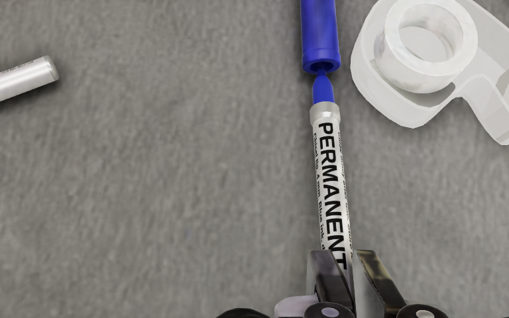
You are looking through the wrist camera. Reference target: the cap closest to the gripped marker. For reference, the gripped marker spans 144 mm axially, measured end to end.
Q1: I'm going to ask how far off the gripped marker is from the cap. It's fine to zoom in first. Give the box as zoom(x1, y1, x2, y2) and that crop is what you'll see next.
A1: zoom(270, 60, 380, 170)
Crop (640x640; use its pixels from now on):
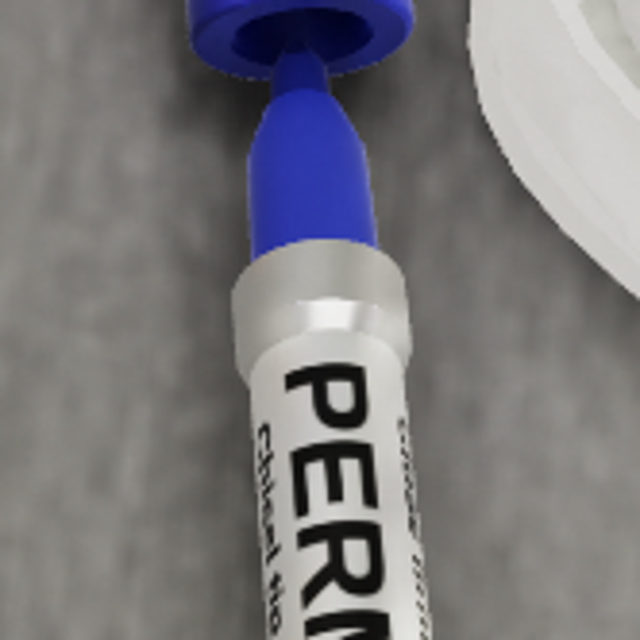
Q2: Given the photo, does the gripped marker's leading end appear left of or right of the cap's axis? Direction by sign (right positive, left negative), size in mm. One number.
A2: -0.4
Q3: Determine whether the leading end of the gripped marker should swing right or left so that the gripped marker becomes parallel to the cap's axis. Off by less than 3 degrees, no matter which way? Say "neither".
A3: neither
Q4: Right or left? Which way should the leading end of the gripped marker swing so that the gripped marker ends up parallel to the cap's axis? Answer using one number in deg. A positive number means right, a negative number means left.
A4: +1
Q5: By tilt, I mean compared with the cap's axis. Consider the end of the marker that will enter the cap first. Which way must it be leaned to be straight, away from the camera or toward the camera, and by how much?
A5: Toward the camera, 20°
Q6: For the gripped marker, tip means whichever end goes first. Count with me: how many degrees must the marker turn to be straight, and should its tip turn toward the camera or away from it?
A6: 20 degrees, toward the camera.
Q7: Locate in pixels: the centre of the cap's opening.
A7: (301, 38)
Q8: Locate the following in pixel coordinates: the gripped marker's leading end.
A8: (296, 44)
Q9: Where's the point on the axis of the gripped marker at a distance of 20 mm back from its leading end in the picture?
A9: (315, 260)
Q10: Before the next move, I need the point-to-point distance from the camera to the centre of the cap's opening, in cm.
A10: 22.4 cm
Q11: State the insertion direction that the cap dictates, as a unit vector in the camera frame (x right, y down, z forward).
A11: [-0.03, -0.97, 0.25]
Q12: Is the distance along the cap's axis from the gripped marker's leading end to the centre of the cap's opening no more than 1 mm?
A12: yes
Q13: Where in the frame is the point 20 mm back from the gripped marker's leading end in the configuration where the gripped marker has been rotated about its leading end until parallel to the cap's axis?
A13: (313, 310)
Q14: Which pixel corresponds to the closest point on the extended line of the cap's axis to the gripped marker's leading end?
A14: (301, 44)
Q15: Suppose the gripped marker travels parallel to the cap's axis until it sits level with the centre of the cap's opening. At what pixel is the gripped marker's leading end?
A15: (295, 38)
